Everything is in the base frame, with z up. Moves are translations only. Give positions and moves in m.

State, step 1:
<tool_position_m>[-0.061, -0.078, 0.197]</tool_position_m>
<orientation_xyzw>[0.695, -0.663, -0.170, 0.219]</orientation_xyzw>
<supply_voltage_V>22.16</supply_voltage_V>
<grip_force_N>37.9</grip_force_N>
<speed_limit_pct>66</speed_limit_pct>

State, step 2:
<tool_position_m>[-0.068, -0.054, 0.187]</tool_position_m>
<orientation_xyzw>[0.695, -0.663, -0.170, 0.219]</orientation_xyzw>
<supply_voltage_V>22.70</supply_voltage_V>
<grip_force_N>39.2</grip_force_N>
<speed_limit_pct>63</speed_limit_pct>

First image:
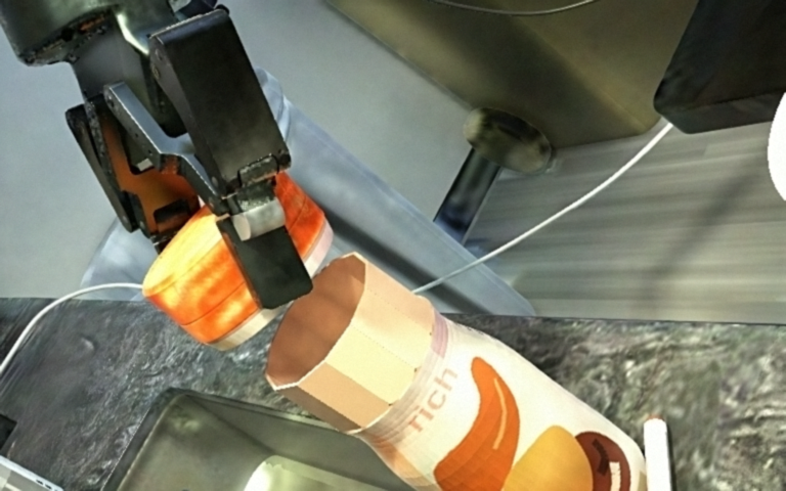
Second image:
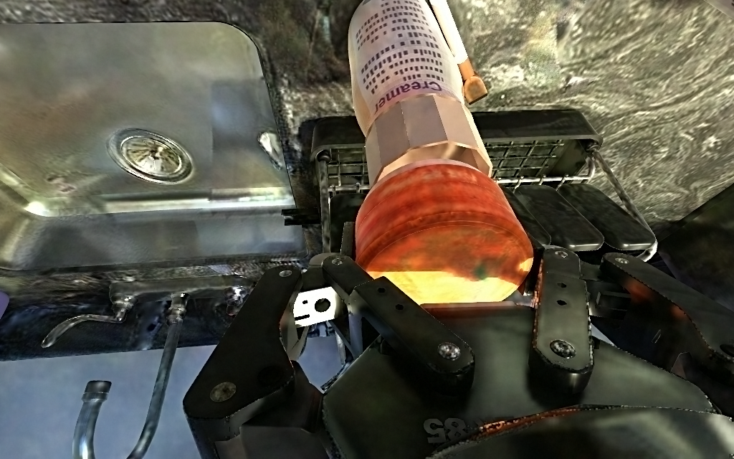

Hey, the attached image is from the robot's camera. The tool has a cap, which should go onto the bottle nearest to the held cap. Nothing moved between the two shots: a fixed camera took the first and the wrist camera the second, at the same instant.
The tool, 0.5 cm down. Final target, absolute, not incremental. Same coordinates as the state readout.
[-0.068, -0.054, 0.182]

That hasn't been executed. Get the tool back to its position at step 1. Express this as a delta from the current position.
[0.007, -0.024, 0.010]

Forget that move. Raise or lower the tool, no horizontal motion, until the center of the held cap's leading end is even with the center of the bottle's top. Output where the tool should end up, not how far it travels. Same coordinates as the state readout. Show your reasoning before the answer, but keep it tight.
Now at [-0.068, -0.054, 0.187]
Move by [0.000, 0.000, -0.020]
x: -0.068 + 0.000 = -0.068
y: -0.054 + 0.000 = -0.054
z: 0.187 - 0.020 = 0.167
Answer: [-0.068, -0.054, 0.167]

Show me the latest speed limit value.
63%
